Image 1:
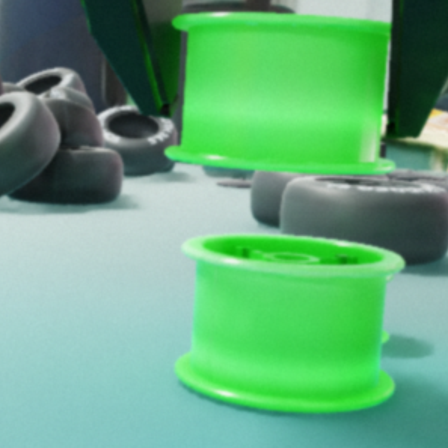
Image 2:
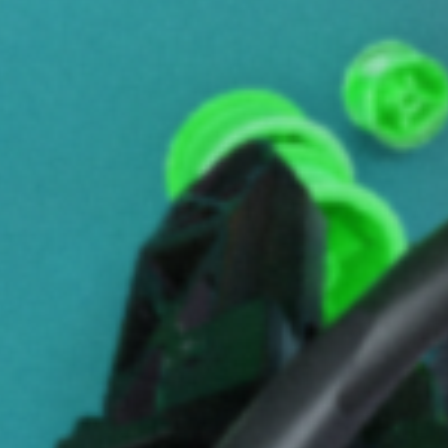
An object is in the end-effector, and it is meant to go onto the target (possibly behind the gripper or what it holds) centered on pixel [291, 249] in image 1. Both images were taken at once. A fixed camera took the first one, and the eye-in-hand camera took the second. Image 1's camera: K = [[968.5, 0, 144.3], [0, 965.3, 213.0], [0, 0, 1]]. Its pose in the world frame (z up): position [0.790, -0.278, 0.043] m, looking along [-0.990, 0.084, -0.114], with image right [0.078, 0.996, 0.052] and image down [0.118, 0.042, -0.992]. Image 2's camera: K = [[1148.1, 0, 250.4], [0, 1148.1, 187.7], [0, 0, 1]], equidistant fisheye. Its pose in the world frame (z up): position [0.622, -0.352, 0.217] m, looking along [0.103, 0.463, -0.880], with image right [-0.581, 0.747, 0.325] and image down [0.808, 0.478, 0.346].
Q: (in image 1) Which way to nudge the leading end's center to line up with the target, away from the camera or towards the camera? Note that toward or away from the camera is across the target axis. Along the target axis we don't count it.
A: Away

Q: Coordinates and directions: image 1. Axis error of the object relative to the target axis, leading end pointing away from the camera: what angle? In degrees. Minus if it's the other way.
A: 1

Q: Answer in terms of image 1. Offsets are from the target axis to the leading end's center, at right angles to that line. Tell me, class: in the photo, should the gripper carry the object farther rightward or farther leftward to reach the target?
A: It should carry it farther rightward.

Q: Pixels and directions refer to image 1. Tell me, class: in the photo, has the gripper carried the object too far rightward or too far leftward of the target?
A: It has carried it too far leftward.

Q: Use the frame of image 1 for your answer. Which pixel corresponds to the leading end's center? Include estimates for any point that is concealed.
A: [277, 163]

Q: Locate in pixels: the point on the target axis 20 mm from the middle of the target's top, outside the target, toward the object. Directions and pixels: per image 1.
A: [300, 119]

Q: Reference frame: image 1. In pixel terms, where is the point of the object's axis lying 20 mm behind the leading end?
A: [287, 27]

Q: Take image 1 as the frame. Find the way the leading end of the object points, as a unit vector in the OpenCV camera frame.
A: [-0.05, 0.99, 0.13]

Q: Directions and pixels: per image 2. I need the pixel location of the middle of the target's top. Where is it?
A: [276, 200]

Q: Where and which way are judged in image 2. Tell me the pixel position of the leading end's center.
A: [276, 229]

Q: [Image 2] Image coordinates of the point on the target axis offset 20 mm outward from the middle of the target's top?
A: [314, 240]

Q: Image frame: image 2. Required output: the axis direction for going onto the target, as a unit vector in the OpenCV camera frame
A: [-0.32, -0.35, 0.88]

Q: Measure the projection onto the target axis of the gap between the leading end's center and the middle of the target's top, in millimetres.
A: 13.3 mm

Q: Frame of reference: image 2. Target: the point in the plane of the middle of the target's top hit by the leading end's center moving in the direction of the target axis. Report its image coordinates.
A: [253, 204]

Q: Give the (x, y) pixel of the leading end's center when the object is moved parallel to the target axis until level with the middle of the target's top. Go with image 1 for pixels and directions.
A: [271, 251]
